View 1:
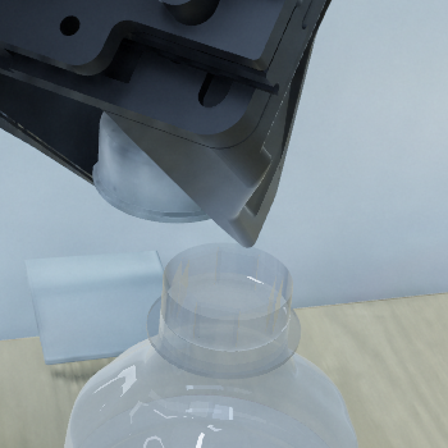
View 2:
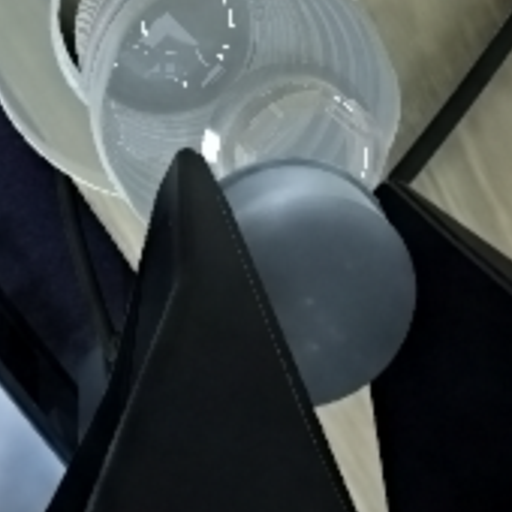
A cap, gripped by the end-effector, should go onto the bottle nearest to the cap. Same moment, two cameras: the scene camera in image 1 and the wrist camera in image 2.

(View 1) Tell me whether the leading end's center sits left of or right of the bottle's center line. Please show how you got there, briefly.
Leading end at x=173, y=177, bottle at x=228, y=278
Gap along the axis ≈ 23.1 mm
Pushed straight on, it lands at x=167, y=280
Its miss has a component of 61.0 px left
Scale that way ≈ 5.22 px/mm
Offset = 61.0 / 5.22 = 11.7 mm
So: left
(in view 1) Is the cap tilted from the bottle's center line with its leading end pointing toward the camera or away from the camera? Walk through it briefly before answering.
If it were straight, the cap would be seen about 58° from end-on
It's seen about 56° from end-on
Its back end leans 58 - 56 = 2° toward the camera, so its leading end points away from the camera
So: away
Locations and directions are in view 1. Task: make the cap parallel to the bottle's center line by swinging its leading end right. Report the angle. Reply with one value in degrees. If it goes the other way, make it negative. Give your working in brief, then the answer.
Leading end at x=173, y=177
10 mm back along its center line: x=175, y=130
If it were straight, that would be at x=175, y=129
The difference has a component of 0.4 px left
At about 5.68 px/mm, that's 0.4 / 5.68 = 0.1 mm
Its back end leans asin(0.1 / 10) = 1° that way, so its leading end points right
So: -1
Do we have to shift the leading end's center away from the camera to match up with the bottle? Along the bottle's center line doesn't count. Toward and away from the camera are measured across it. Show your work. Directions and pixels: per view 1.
View 1: leading end at x=173, y=177, bottle at x=228, y=278
View 2: leading end at x=282, y=263, bottle at x=312, y=170
Let g be the gap along the axis, d the offset away from view 1's camera, and s the offset to the right in view 1
s ≈ -11.7 mm
In view 1 it looks 17.3 mm out along the axis: 0.81 g + 0.59 d + 0.02 s = 17.3
In view 2 it looks 5.4 mm out along the axis: 0.4 g - 0.8 d + 0.45 s = 5.4
Solving: g = 23.0 mm, d = -1.8 mm
So: yes
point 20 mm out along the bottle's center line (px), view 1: x=236, y=191
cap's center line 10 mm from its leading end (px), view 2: x=304, y=299
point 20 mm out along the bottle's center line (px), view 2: x=356, y=214
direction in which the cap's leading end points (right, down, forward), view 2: [-0.18, -0.19, 0.97]
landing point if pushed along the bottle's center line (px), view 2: x=243, y=205
